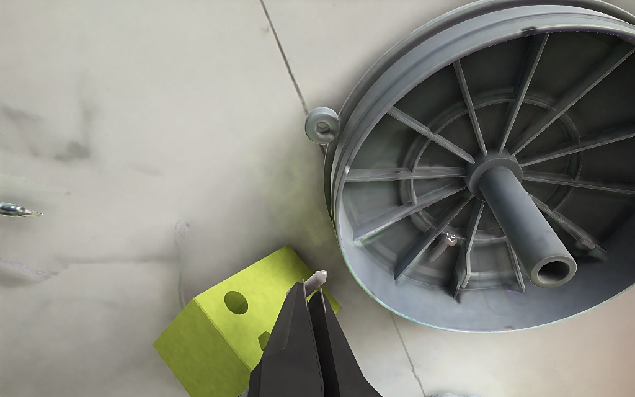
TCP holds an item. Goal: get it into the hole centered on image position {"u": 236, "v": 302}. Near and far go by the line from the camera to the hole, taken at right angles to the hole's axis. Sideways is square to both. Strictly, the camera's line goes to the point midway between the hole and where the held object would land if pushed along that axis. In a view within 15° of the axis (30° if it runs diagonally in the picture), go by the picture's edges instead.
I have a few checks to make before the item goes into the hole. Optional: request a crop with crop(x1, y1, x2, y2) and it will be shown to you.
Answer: crop(160, 167, 390, 397)
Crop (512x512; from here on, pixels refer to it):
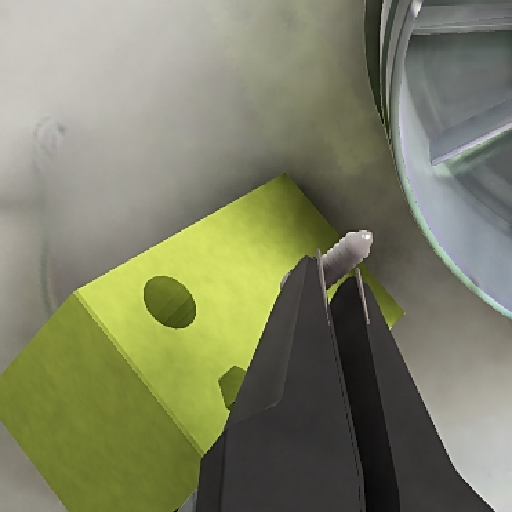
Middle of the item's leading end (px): (295, 298)
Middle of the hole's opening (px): (170, 301)
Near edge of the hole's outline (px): (152, 317)
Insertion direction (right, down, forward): [-0.61, 0.65, 0.46]
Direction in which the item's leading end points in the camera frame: [-0.59, 0.61, 0.53]
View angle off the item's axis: 47°
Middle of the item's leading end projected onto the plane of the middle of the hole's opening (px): (197, 390)
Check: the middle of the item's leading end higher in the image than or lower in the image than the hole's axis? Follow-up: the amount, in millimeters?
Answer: Lower, 11.1 mm
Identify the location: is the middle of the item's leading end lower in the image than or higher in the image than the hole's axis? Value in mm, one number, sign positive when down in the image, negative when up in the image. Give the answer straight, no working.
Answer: +11.1
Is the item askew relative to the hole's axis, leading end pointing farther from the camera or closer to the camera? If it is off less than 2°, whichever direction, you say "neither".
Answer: Farther
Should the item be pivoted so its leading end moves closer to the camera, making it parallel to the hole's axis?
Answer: Yes
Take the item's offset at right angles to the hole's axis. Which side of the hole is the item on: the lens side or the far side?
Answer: the lens side
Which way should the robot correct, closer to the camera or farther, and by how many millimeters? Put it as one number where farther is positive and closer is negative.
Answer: +7.5 mm
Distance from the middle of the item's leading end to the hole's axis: 13.4 mm
